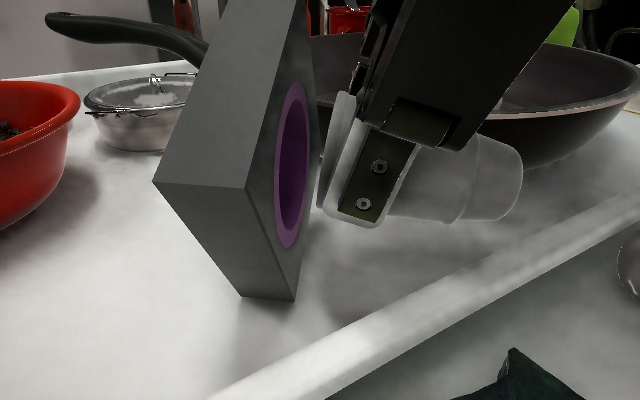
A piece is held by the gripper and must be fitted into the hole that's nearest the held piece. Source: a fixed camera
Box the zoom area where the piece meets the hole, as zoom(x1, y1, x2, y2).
zoom(190, 0, 570, 380)
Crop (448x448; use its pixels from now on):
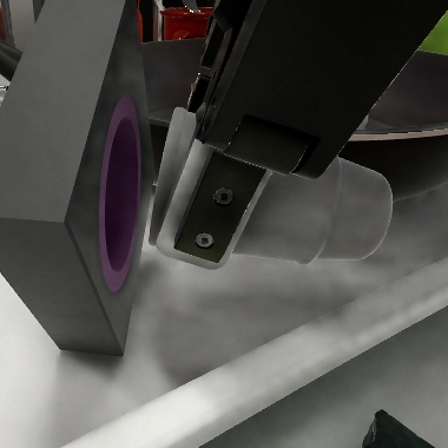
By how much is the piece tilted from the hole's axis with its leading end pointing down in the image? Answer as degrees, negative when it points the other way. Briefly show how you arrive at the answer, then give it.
Leading end at x=162, y=177
50 mm back along its center line: x=313, y=206
If it were straight, that would be at x=318, y=186
The difference has a component of 19.8 px down in the image
At about 3.13 px/mm, that's 19.8 / 3.13 = 6.3 mm
Its back end leans asin(6.3 / 50) = 7° that way, so its leading end points up in the image
=> -7
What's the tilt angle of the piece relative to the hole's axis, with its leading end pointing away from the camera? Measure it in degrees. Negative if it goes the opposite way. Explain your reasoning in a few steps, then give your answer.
Leading end at x=162, y=177
50 mm back along its center line: x=313, y=206
If it were straight, that would be at x=318, y=186
The difference has a component of 2.0 px away from the camera
At about 0.63 px/mm, that's 2.0 / 0.63 = 3.2 mm
Its back end leans asin(3.2 / 50) = 4° that way, so its leading end points toward the camera
=> -4
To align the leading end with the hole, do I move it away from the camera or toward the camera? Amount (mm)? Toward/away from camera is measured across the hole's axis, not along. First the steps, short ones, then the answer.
Leading end at x=162, y=177, hole at x=123, y=195
Gap along the axis ≈ 10.0 mm
Pushed straight in, it lands at x=133, y=175
Its miss has a component of 8.1 px away from the camera
Scale that way ≈ 0.6 px/mm
Offset = 8.1 / 0.6 = 13.5 mm
=> toward, 13.5 mm
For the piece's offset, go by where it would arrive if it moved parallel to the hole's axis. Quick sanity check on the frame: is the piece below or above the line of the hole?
Above
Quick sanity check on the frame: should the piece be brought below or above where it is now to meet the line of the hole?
Below
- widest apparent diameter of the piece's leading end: 141 px
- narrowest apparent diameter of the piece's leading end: 9 px
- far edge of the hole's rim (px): x=137, y=195
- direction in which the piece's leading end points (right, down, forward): [-0.98, -0.20, 0.05]
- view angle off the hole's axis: 78 degrees
